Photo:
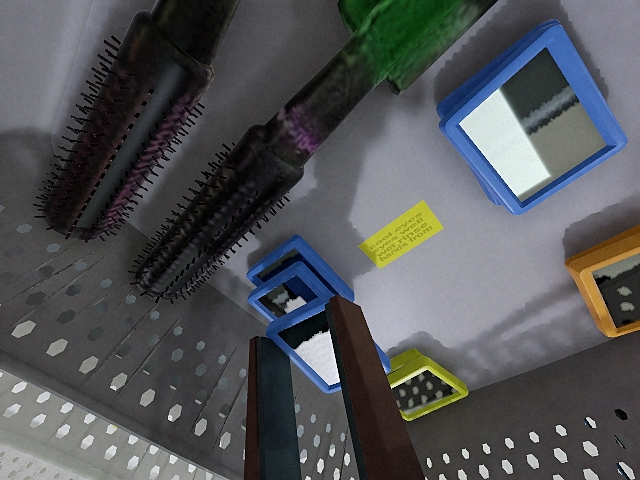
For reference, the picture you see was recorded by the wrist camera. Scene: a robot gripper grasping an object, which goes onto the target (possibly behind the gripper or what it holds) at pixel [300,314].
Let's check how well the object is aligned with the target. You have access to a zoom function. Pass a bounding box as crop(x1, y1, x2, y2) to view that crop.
crop(180, 150, 510, 480)
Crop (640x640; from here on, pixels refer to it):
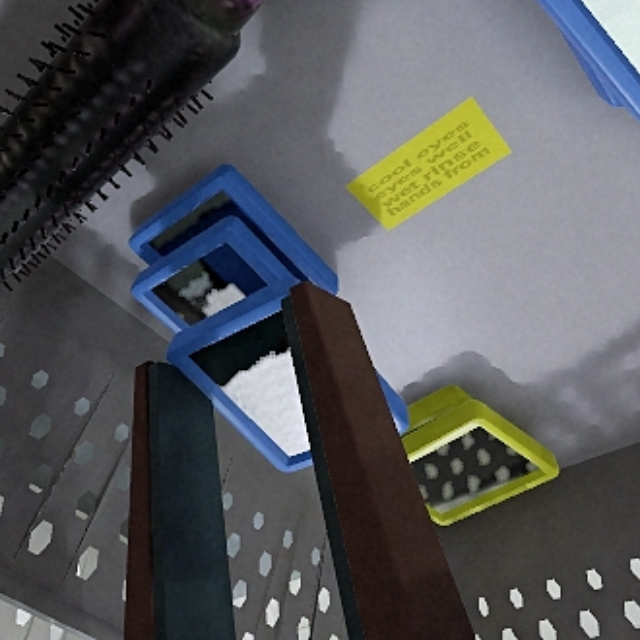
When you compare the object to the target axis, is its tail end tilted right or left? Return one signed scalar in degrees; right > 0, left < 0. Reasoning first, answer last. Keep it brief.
Leading end at (289, 371)
10 mm back along its center line: (285, 403)
If it were straight, that would be at (286, 404)
The difference has a component of 1.7 px left
At about 4.05 px/mm, that's 1.7 / 4.05 = 0.4 mm
Its tail end leans asin(0.4 / 10) = 2° that way, so its leading end points right
So: -2
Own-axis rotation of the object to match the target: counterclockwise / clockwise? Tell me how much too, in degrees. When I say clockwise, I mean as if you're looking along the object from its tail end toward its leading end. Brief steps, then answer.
Across its leading end, its midline runs from (230, 397) to (356, 343)
Matched to the target, that would run from (230, 397) to (355, 342)
So it's rolled about 0°
So: 0°
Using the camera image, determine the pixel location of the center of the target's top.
(234, 319)
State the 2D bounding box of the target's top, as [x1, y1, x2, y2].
[124, 225, 342, 394]
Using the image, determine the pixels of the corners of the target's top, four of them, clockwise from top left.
(124, 290), (229, 225), (342, 347), (238, 394)
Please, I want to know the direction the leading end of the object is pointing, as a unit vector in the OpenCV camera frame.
[0.14, -0.45, 0.88]
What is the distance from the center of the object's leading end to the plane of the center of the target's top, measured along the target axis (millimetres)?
16.7
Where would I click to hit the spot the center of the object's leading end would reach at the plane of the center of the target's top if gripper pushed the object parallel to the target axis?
(293, 325)
